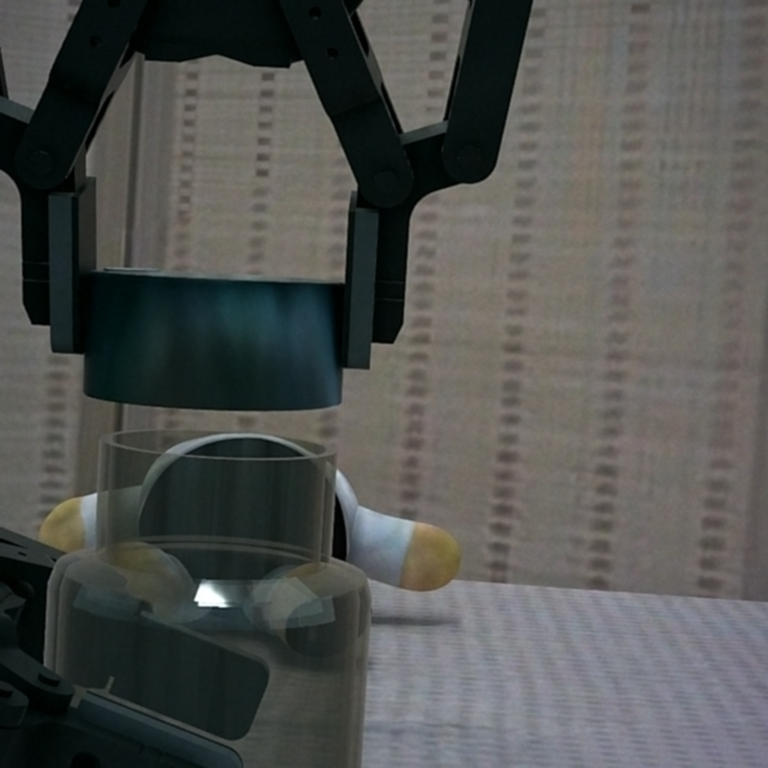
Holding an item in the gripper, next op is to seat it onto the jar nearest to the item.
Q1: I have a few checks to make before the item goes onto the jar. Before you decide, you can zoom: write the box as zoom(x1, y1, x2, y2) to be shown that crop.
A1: zoom(40, 210, 480, 650)
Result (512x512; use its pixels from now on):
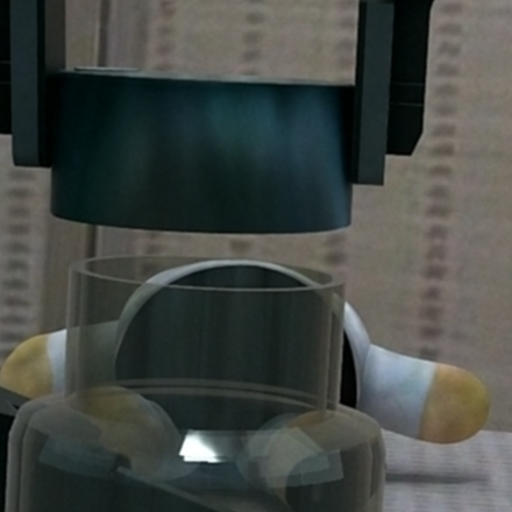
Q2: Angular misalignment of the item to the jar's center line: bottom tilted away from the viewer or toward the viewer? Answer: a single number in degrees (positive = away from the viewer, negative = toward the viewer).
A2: 0
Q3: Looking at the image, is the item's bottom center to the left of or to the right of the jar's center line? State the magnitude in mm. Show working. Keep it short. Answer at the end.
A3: Bottom at (201, 218), jar at (209, 271)
Gap along the axis ≈ 10.7 mm
Pushed straight on, it lands at (198, 271)
Its miss has a component of 10.6 px to the left
Scale that way ≈ 5.02 px/mm
Offset = 10.6 / 5.02 = 2.1 mm
Answer: left, 2.1 mm
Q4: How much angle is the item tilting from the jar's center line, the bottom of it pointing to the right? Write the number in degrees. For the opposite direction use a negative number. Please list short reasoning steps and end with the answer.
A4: Bottom at (201, 218)
20 mm back along its center line: (205, 118)
If it were straight, that would be at (207, 118)
The difference has a component of 1.6 px to the left
At about 5.06 px/mm, that's 1.6 / 5.06 = 0.3 mm
Its top leans asin(0.3 / 20) = 1° that way, so its bottom points to the right
Answer: 1
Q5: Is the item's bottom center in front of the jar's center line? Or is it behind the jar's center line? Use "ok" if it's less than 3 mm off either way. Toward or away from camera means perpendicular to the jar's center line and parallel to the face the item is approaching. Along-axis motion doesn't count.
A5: ok
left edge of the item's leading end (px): (50, 212)
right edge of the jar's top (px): (347, 278)
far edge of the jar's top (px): (209, 255)
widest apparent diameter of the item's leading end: 301 px
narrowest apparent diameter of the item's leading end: 28 px
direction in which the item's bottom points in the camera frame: [-0.05, 1.00, 0.08]
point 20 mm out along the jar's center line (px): (215, 172)
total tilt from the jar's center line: 1°
